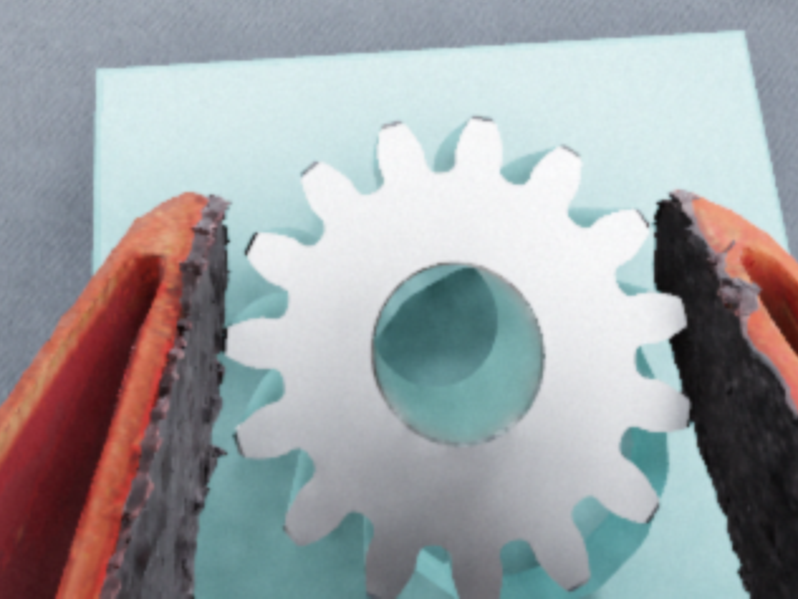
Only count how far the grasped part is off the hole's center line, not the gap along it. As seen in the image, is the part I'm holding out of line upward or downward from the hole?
upward

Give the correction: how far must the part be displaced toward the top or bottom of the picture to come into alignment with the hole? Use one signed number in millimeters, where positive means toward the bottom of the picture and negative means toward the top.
+15.0 mm

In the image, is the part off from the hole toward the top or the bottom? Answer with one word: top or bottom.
top

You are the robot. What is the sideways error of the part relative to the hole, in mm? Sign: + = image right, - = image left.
-12.5 mm

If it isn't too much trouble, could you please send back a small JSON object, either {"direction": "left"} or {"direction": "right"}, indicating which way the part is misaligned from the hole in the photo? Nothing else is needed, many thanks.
{"direction": "left"}

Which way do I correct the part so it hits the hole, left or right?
right

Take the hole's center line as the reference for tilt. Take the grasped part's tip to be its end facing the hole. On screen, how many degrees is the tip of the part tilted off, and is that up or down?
4°, up

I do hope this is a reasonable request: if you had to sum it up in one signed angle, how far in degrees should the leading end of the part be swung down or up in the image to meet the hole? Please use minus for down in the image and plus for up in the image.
-4°

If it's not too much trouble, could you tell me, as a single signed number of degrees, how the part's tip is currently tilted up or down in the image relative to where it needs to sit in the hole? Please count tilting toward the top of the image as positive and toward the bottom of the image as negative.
+4°
